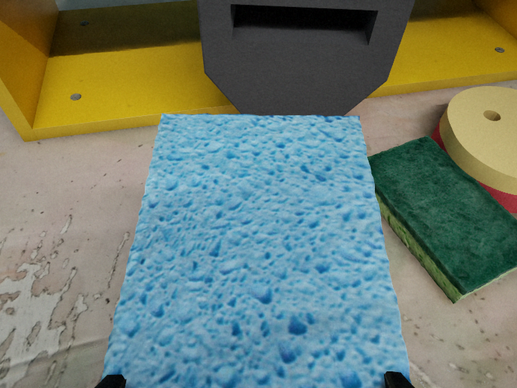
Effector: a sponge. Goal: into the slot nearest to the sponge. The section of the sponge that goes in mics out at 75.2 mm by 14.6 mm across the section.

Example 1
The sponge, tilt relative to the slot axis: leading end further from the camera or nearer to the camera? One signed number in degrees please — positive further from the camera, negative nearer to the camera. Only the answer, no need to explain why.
-2.7
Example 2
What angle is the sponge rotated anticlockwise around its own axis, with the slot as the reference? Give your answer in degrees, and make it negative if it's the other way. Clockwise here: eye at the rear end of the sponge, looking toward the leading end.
+1.3
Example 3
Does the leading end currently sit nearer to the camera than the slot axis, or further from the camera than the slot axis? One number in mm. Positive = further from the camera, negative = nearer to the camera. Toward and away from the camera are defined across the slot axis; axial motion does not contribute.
-11
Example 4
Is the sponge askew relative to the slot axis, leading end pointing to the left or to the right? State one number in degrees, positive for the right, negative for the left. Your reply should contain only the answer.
-1.2
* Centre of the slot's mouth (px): (301,25)
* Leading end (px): (259,126)
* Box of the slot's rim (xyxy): [230, 4, 378, 45]
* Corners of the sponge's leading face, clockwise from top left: (160,111), (359,113), (351,139), (168,138)
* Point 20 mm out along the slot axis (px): (303,45)
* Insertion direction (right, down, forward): [0.04, -0.80, 0.60]
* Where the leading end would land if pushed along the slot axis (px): (265,7)
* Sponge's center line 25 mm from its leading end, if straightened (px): (257,174)
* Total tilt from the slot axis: 2.9°
